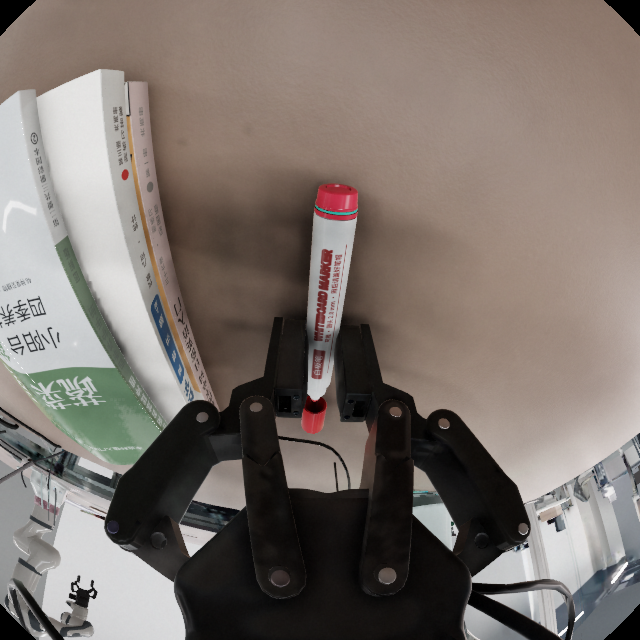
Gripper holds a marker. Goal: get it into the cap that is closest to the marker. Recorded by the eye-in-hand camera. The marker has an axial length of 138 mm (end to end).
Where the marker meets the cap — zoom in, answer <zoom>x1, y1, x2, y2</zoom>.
<zoom>270, 350, 370, 450</zoom>
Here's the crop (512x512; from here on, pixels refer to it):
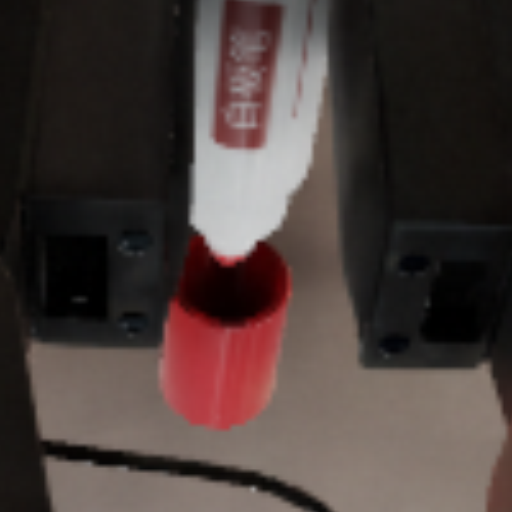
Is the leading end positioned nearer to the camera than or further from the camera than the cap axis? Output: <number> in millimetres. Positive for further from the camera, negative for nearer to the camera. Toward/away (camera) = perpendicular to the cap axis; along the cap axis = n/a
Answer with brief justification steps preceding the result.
Leading end at (227, 260), cap at (228, 277)
Gap along the axis ≈ 5.0 mm
Pushed straight in, it lands at (225, 281)
Its miss has a component of 3.8 px nearer to the camera
Scale that way ≈ 6.22 px/mm
Offset = 3.8 / 6.22 = 0.6 mm
So: -0.6
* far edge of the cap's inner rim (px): (233, 235)
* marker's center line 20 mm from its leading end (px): (238, 172)
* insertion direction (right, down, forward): [-0.07, 0.75, 0.65]
